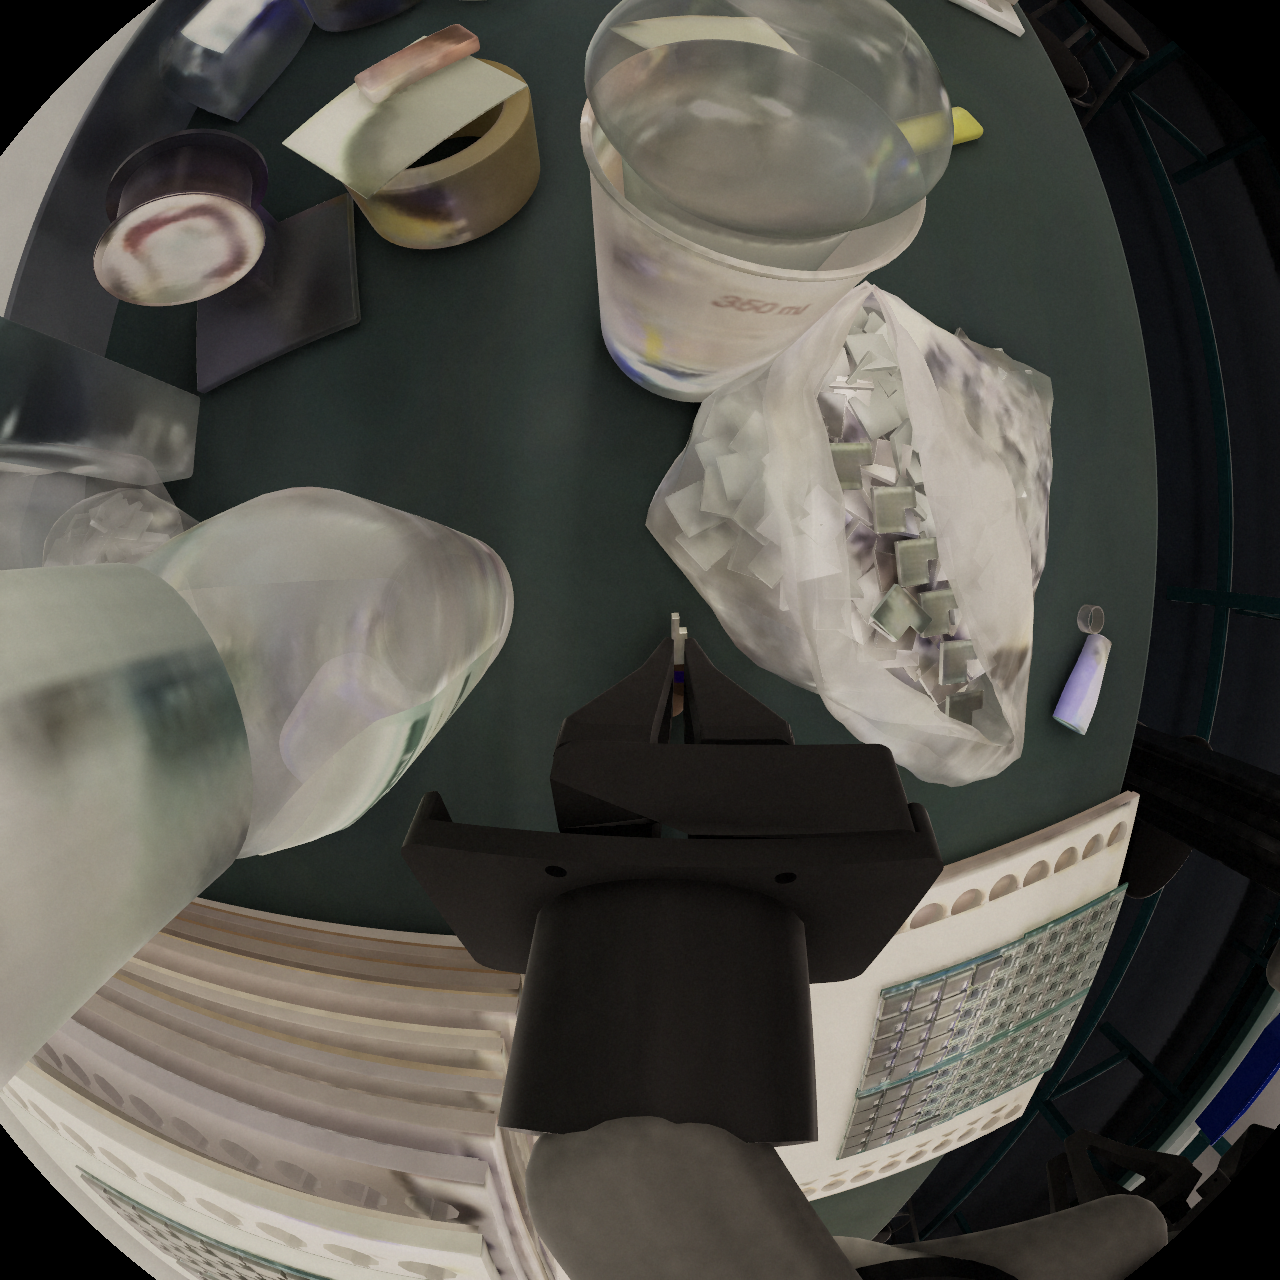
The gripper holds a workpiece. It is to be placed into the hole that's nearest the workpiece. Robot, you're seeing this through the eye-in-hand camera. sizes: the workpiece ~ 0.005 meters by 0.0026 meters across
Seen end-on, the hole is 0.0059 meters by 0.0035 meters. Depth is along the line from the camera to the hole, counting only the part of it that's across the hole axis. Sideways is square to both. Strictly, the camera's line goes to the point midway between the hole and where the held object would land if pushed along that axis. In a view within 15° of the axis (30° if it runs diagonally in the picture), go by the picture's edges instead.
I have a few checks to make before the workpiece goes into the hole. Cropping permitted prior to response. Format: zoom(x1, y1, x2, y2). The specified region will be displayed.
zoom(630, 610, 730, 710)
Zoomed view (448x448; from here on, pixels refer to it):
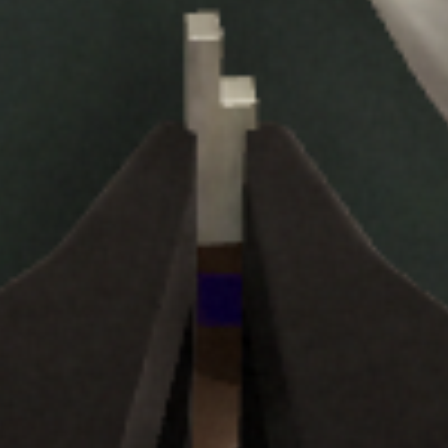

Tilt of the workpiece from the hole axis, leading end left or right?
right

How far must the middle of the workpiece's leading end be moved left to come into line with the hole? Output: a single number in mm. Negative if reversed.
-4.0

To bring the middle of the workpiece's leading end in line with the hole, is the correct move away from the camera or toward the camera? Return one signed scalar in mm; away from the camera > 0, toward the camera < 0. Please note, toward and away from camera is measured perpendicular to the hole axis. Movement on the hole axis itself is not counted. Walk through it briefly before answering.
Leading end at (219, 234), hole at (240, 300)
Gap along the axis ≈ 7.2 mm
Pushed straight in, it lands at (204, 262)
Its miss has a component of 13.9 px away from the camera
Scale that way ≈ 11.97 px/mm
Offset = 13.9 / 11.97 = 1.2 mm
Answer: -1.2

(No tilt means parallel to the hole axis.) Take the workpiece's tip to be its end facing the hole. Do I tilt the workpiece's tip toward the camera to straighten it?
No.

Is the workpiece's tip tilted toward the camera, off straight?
Yes.

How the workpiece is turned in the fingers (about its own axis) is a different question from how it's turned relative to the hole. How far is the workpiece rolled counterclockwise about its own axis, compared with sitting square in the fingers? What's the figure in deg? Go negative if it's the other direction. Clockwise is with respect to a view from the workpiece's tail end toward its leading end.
6

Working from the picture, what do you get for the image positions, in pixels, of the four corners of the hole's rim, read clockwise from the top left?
(203, 277), (277, 281), (277, 323), (203, 319)

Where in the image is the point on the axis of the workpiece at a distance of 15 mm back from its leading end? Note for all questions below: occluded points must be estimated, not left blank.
(221, 84)

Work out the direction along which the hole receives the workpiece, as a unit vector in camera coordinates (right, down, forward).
[-0.10, 0.34, 0.93]

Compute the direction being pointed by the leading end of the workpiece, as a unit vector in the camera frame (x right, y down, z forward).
[0.04, 0.75, 0.66]

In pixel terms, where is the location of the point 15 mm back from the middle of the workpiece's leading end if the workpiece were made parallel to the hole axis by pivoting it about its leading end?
(255, 169)
